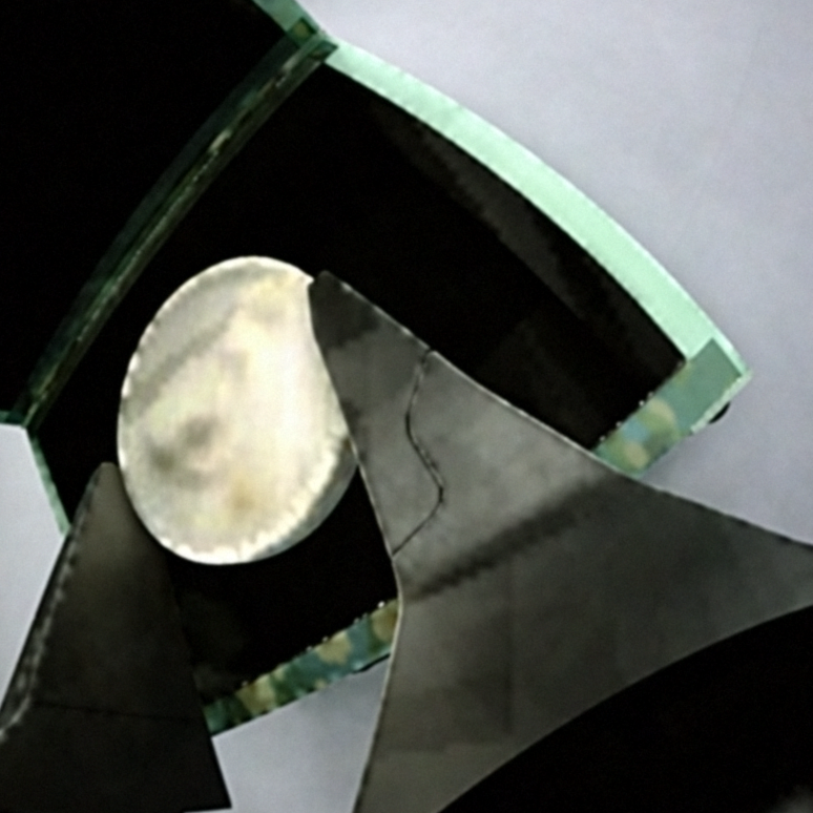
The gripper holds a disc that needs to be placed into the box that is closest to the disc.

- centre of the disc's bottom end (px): (240, 411)
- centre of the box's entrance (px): (232, 407)
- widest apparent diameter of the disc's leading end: 291 px
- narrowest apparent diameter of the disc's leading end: 219 px
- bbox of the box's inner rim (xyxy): [37, 62, 687, 725]
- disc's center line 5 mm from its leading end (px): (222, 406)
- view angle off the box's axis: 40°
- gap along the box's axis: 8.4 mm
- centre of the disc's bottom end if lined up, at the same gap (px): (205, 403)
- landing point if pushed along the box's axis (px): (265, 415)

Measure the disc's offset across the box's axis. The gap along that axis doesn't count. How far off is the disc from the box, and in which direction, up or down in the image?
0.7 mm down

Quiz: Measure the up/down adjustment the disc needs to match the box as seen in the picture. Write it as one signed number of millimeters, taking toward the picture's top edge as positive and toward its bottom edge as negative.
+0.7 mm

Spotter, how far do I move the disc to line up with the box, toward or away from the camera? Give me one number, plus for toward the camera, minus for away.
-9.2 mm

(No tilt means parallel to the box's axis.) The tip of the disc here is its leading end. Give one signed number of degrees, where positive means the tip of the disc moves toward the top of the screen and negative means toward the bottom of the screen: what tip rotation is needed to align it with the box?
5

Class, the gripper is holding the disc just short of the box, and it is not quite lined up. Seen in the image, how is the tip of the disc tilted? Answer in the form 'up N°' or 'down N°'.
down 5°

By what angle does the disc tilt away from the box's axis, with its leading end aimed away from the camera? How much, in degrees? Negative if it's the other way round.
-3
